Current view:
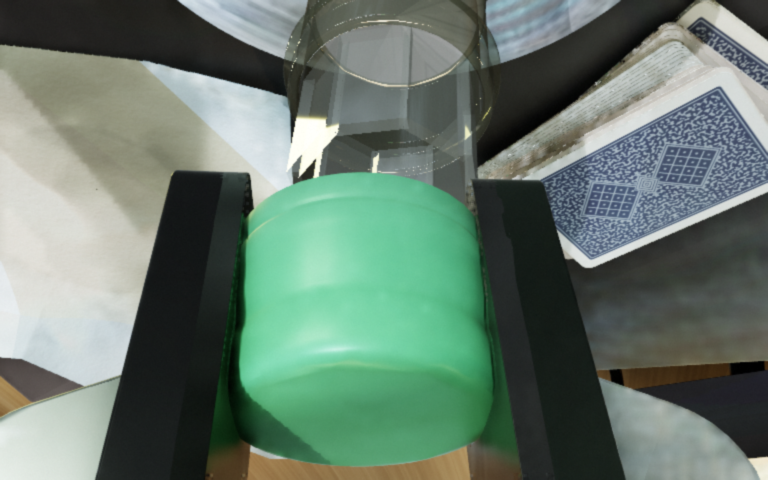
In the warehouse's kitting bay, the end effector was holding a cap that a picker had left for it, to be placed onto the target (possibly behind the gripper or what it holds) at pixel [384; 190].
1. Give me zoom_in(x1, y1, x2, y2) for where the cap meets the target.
zoom_in(170, 40, 610, 480)
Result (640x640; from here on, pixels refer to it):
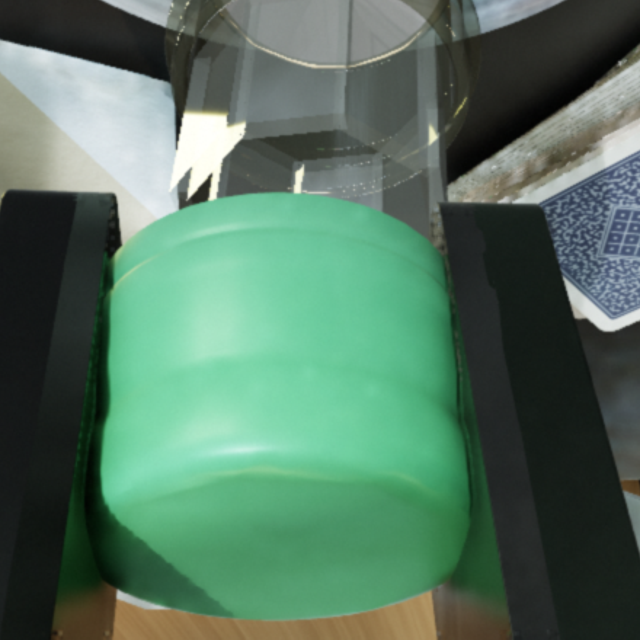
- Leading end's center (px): (278, 307)
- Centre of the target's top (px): (311, 218)
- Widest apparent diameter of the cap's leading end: 358 px
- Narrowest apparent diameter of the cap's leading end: 208 px
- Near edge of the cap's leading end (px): (286, 188)
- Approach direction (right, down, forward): [0.05, -0.77, 0.64]
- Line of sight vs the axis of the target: 47 degrees
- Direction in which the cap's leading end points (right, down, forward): [-0.02, -0.81, 0.59]
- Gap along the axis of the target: 5 mm
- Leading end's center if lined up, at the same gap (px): (308, 276)
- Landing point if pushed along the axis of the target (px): (283, 249)

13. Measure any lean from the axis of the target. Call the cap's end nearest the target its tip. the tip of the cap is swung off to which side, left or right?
left

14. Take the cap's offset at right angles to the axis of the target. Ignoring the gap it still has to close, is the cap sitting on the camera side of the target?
No

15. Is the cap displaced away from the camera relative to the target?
Yes

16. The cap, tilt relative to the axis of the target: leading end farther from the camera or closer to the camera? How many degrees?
Closer, 3 degrees

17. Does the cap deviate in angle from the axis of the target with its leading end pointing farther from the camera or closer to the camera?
Closer
